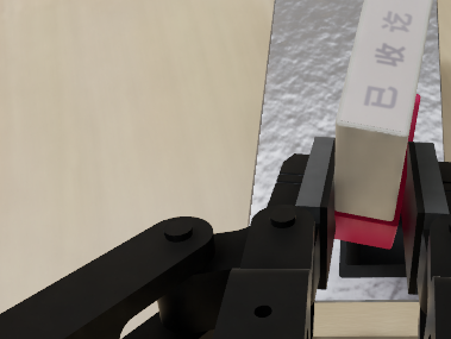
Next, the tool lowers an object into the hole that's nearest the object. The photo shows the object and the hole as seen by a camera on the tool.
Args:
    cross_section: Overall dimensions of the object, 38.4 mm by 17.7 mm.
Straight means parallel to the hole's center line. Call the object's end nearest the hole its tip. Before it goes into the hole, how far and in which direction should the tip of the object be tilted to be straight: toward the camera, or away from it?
6° toward the camera
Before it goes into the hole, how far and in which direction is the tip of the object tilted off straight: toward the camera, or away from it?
6° away from the camera
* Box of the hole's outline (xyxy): [345, 150, 407, 265]
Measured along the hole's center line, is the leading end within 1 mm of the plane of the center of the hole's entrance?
No
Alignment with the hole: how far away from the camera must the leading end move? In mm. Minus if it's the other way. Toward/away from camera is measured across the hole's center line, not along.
0
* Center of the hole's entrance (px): [377, 205]
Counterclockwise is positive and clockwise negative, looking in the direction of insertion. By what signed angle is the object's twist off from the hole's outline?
-10°
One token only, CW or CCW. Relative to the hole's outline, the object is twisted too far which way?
CW
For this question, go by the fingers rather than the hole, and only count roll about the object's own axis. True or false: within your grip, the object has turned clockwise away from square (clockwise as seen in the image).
True
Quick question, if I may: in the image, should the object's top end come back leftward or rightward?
It should come back 7° leftward.
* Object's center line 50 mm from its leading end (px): [382, 94]
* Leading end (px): [373, 182]
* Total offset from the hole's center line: 0 mm
